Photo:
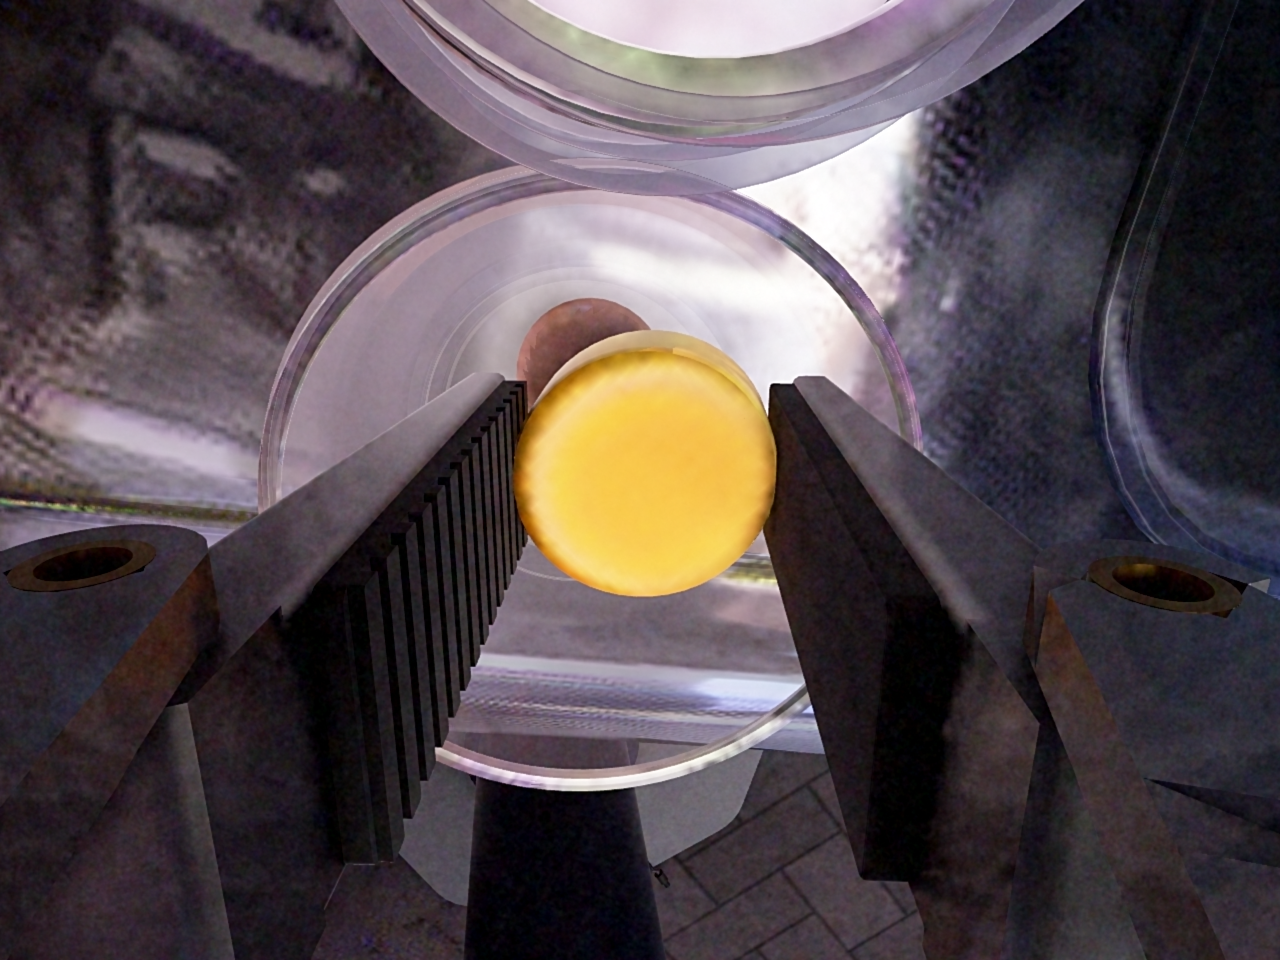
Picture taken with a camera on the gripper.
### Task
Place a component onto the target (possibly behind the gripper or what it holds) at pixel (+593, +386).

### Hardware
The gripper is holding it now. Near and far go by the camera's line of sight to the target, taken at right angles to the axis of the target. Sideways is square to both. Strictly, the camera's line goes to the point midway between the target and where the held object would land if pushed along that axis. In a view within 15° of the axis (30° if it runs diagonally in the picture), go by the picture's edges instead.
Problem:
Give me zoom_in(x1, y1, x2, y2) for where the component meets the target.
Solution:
zoom_in(390, 290, 760, 660)
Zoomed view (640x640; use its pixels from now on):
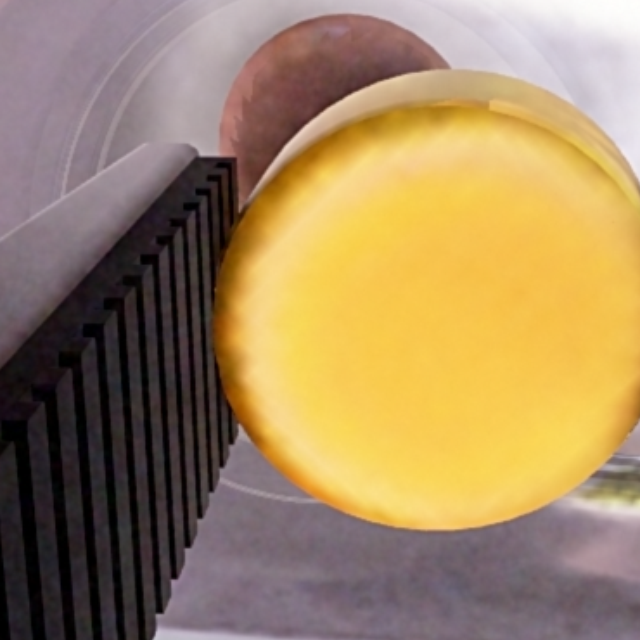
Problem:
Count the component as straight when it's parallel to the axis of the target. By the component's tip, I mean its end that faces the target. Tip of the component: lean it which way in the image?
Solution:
Left
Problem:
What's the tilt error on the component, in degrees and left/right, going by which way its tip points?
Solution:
8° right
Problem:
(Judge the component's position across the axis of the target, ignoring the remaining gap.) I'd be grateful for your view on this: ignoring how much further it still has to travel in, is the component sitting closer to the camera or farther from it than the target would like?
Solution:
farther
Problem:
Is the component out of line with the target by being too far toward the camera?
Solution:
No
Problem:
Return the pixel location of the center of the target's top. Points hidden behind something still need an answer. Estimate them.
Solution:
x=352, y=166
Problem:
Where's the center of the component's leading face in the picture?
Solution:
x=444, y=271
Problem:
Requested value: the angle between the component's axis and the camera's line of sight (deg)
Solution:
18
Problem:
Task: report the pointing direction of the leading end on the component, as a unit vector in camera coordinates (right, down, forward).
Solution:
[0.01, -0.34, 0.94]
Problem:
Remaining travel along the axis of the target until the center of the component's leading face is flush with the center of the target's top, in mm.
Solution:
Unclear from nearly end-on: probably 10 to 25 mm. A side view would help.
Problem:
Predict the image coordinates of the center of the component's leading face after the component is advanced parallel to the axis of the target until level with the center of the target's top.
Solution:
x=409, y=195
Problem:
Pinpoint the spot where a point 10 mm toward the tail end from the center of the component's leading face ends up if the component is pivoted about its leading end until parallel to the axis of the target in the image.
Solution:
x=464, y=314
